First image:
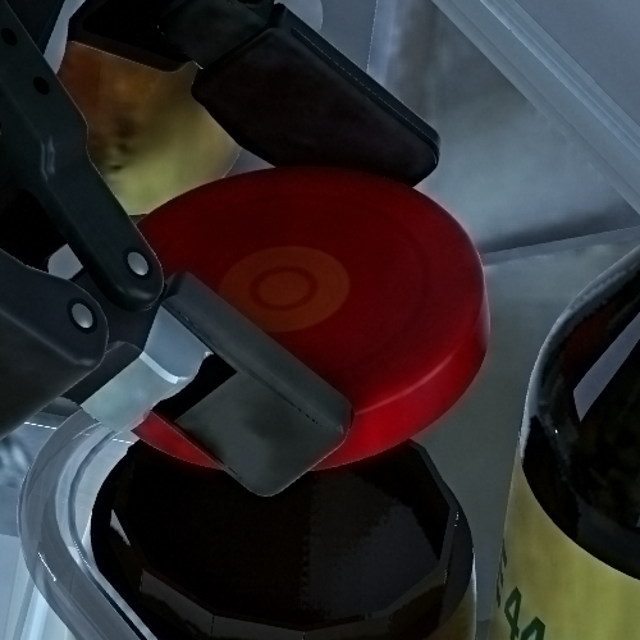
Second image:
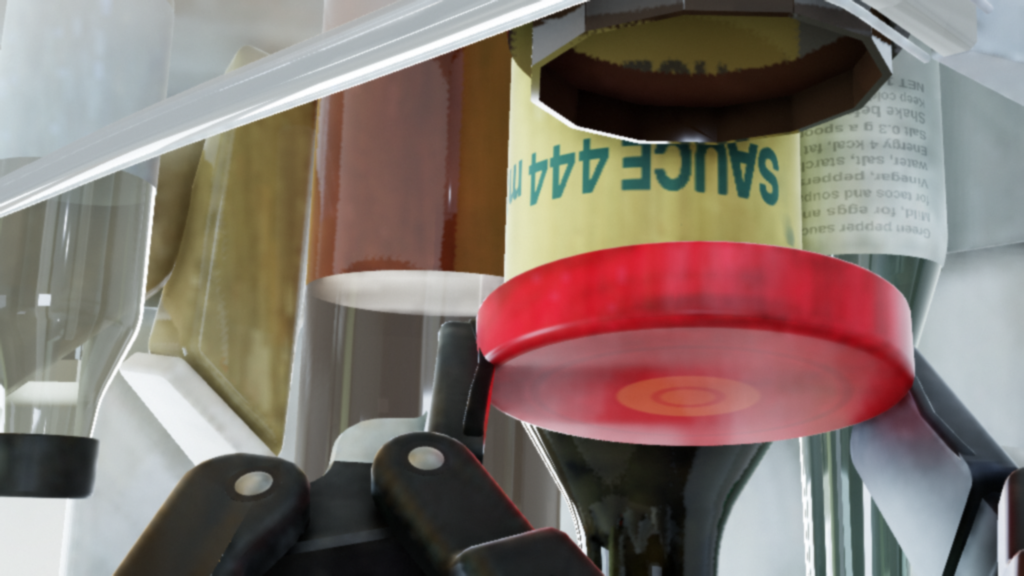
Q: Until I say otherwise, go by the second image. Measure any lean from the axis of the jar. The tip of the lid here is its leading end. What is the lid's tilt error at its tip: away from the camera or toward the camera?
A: The tip is off by 11.9° away from the camera.
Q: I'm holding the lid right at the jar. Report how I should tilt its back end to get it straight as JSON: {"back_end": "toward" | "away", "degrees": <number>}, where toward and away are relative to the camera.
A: {"back_end": "away", "degrees": 11.9}
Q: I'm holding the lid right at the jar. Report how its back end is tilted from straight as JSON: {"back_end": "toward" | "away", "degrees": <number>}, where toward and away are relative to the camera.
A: {"back_end": "toward", "degrees": 11.9}
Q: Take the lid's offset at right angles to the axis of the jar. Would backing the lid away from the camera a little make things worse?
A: No
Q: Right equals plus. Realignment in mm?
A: 2.9 mm
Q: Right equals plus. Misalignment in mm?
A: -2.9 mm
